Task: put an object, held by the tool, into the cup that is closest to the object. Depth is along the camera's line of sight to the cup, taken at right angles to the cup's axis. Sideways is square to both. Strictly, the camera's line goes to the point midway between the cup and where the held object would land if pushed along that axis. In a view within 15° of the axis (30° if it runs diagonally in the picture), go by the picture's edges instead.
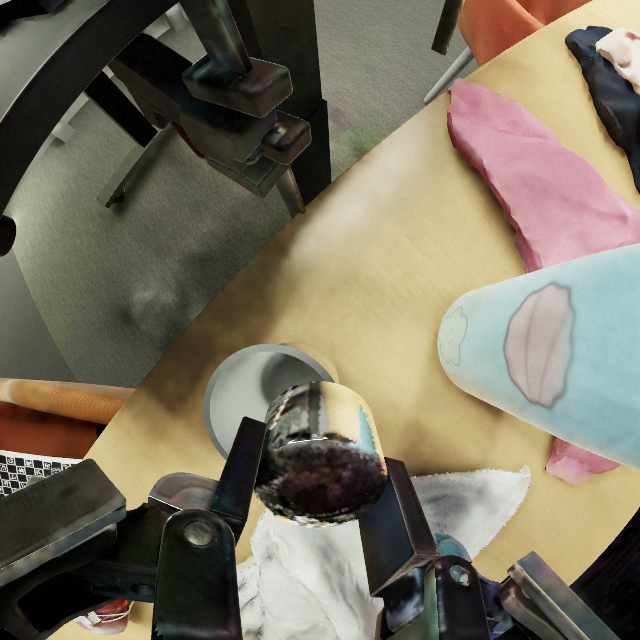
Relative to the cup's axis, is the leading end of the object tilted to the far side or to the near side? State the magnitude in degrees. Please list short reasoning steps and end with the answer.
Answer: Leading end at (319, 428)
30 mm back along its center line: (318, 490)
If it were straight, that would be at (311, 463)
The difference has a component of 24.4 px to the far side
At about 3.37 px/mm, that's 24.4 / 3.37 = 7.2 mm
Its back end leans asin(7.2 / 30) = 14° that way, so its leading end points to the near side
So: near side, 14 degrees

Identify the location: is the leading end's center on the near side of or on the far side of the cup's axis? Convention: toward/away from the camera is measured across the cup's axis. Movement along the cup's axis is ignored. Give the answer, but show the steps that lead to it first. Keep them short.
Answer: Leading end at (319, 428), cup at (270, 416)
Gap along the axis ≈ 14.0 mm
Pushed straight in, it lands at (321, 417)
Its miss has a component of 21.6 px to the near side
Scale that way ≈ 2.42 px/mm
Offset = 21.6 / 2.42 = 8.9 mm
So: near side

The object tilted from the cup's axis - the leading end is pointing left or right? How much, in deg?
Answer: left, 10 degrees
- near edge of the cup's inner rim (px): (299, 358)
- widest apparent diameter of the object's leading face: 109 px
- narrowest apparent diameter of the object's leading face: 88 px
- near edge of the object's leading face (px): (345, 385)
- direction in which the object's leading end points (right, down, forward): [0.00, -0.27, 0.96]
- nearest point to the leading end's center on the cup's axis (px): (262, 426)
